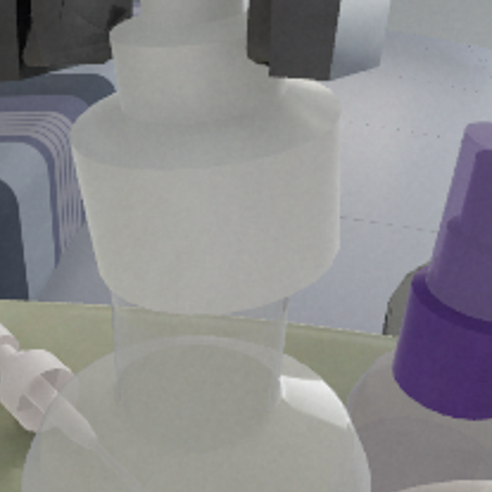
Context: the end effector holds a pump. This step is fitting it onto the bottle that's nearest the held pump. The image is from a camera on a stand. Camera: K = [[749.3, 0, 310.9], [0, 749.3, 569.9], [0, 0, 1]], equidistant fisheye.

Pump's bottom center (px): x=217, y=246
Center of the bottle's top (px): x=197, y=388
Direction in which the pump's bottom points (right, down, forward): [-0.01, 0.56, 0.83]
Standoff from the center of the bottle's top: 18 mm
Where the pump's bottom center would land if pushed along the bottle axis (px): x=211, y=383
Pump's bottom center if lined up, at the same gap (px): x=201, y=250
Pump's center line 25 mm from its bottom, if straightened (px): x=234, y=10
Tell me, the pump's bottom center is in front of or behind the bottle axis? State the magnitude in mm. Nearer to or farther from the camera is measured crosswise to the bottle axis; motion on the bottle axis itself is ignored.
Behind, 1 mm
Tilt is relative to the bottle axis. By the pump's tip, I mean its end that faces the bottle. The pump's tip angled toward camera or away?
away
